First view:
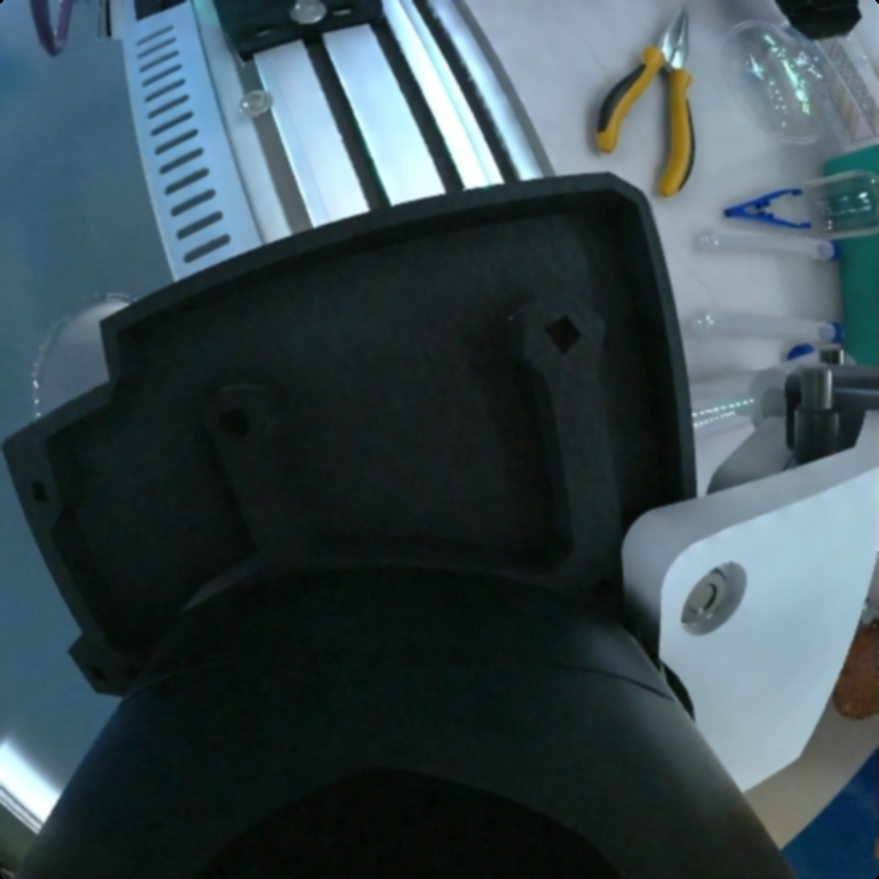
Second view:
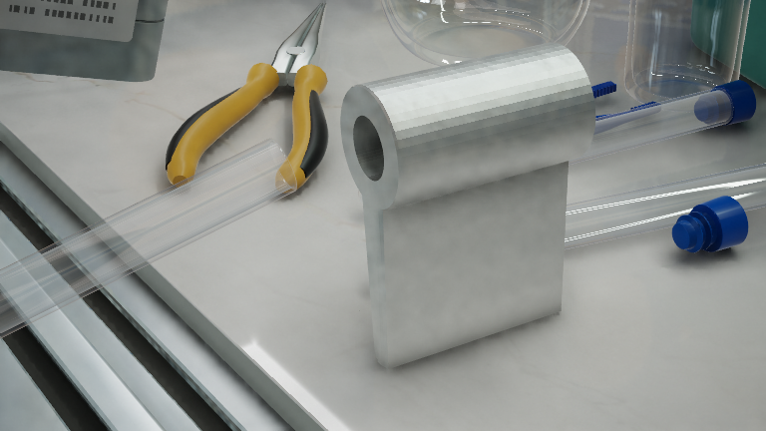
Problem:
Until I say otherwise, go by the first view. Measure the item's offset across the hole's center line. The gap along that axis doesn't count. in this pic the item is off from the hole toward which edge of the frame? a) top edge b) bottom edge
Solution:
a

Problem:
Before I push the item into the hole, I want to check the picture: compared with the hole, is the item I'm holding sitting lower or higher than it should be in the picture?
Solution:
higher

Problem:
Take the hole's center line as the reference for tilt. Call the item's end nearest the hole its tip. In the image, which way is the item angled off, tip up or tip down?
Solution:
Tip down

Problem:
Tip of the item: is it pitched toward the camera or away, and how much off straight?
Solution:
Toward, 12.6°
